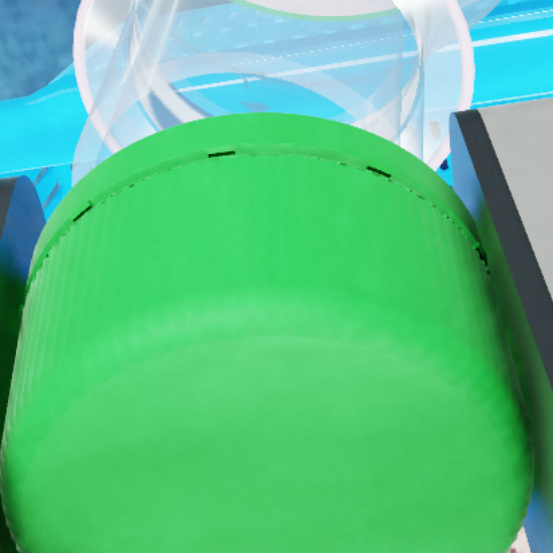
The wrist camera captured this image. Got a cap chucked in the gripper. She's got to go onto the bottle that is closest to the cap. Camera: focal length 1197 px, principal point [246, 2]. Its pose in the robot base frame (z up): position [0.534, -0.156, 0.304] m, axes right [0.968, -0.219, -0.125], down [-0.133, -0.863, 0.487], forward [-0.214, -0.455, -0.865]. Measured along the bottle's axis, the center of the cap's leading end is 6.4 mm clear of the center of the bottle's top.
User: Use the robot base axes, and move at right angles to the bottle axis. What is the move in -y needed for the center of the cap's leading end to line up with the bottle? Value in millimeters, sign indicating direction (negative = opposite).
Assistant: -3.3

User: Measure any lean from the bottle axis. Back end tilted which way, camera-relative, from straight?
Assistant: Toward the camera.

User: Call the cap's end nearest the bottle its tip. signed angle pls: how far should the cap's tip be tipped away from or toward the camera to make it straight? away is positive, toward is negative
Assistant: -2°

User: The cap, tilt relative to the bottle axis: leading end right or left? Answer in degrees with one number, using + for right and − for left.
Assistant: -8

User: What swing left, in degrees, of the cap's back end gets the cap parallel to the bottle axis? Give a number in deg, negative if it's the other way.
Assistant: 8

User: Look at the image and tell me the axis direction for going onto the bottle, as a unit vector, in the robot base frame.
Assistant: [0.00, 0.00, -1.00]

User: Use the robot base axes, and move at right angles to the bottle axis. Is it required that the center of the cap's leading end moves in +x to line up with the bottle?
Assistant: No

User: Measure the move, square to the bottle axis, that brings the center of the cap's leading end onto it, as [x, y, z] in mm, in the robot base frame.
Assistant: [-1.1, 3.3, 0.0]

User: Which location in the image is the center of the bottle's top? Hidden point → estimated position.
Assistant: [244, 202]

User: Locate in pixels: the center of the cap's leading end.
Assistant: [259, 300]

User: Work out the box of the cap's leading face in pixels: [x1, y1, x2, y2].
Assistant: [28, 110, 486, 458]

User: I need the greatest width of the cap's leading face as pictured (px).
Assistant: 460

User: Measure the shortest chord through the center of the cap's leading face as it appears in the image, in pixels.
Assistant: 346

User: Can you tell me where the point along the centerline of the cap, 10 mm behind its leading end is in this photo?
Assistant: [264, 418]

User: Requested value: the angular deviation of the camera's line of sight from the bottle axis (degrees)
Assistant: 39

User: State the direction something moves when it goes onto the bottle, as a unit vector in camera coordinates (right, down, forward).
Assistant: [0.12, -0.49, 0.86]

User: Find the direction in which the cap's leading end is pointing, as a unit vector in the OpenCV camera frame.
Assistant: [-0.02, -0.49, 0.87]

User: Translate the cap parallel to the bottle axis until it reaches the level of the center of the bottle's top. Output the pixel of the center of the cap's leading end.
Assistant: [269, 237]
